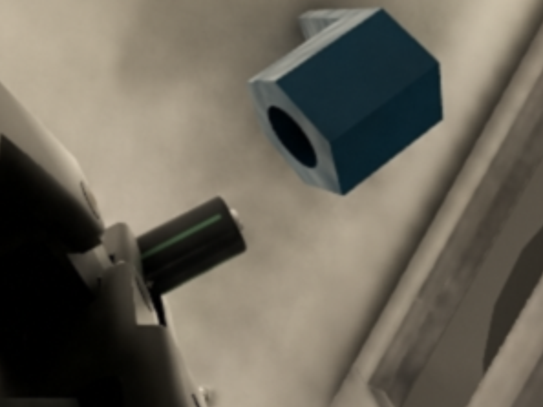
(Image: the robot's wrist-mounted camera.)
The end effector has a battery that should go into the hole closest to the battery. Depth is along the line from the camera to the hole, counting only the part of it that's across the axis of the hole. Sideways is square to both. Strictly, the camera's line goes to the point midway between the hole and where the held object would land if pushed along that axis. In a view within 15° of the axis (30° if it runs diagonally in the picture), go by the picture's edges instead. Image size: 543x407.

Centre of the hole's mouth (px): (291, 137)
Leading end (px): (239, 218)
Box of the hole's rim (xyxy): [267, 105, 317, 168]
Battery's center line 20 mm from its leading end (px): (160, 258)
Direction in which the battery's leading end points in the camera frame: [0.90, -0.44, 0.07]
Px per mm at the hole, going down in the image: 4.2
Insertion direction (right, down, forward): [0.81, -0.53, 0.23]
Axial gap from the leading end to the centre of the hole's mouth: 22.1 mm
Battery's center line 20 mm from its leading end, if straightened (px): (167, 271)
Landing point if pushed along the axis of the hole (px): (312, 164)
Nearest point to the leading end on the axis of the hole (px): (218, 189)
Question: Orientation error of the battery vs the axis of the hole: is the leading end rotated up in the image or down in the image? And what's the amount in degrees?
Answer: Down, 9°
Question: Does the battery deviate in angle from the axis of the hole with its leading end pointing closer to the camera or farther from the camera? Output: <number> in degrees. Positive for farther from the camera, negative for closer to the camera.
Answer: -8
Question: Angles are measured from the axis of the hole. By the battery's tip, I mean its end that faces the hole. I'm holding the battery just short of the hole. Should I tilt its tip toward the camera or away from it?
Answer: Away from the camera.
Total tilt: 12°
